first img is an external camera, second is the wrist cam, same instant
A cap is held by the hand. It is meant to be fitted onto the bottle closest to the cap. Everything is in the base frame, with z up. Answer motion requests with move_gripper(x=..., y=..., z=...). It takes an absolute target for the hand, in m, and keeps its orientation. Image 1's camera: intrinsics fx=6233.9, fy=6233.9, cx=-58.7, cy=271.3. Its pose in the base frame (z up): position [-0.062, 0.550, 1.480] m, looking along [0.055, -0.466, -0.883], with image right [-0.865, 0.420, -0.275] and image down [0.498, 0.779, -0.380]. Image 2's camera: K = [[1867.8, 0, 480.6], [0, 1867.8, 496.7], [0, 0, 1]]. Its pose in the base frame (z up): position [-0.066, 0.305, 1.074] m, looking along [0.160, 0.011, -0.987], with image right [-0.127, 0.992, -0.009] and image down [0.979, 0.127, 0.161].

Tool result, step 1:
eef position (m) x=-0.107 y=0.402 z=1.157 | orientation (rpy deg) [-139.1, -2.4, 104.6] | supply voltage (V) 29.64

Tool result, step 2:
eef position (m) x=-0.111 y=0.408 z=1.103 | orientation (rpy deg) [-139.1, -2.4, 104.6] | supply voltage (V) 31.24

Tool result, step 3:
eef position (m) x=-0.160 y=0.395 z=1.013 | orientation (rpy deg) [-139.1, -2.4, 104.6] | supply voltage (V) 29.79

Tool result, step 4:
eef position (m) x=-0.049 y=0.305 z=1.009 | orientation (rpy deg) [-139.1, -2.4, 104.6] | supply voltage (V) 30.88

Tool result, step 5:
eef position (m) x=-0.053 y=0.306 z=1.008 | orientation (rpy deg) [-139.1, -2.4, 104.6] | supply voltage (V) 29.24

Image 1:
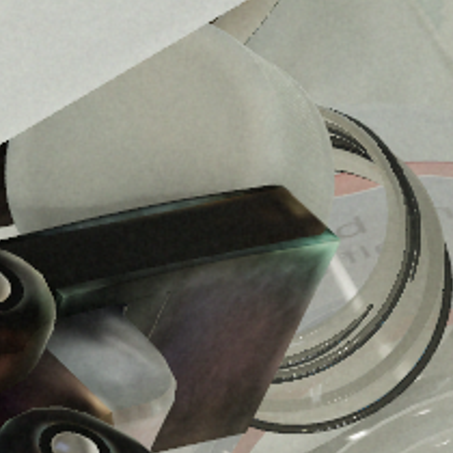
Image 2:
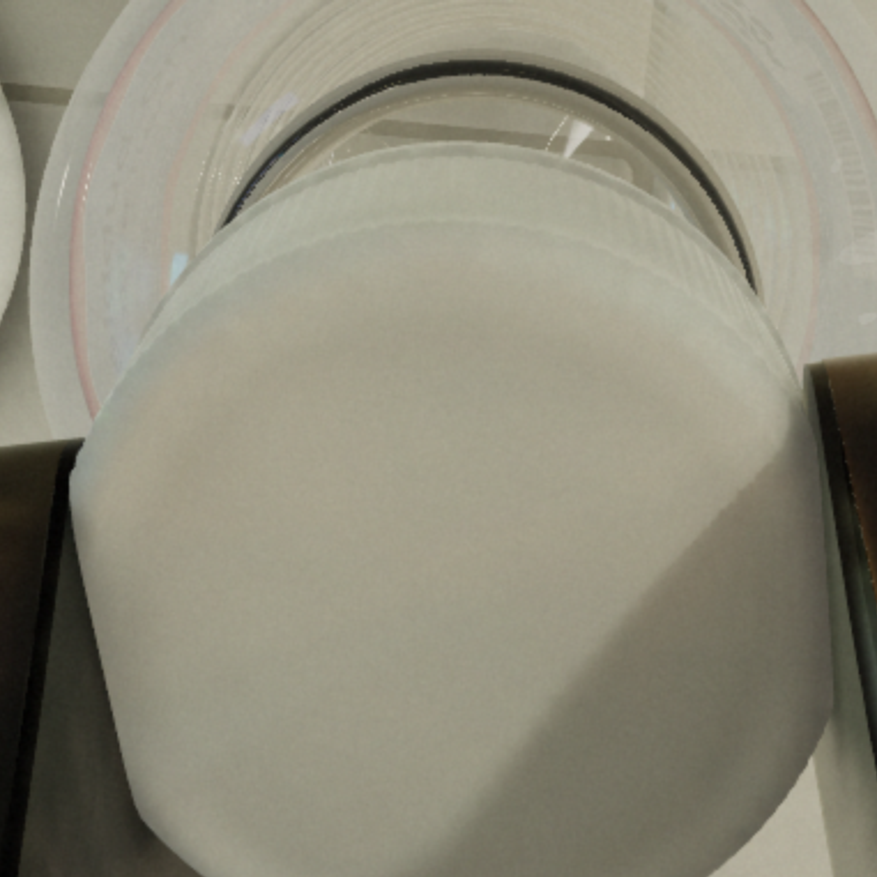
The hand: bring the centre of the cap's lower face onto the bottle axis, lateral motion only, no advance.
move_gripper(x=-0.057, y=0.306, z=1.008)
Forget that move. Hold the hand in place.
move_gripper(x=-0.053, y=0.306, z=1.008)
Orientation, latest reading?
[-139.1, -2.4, 104.6]
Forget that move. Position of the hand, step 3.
x=-0.160 y=0.395 z=1.013
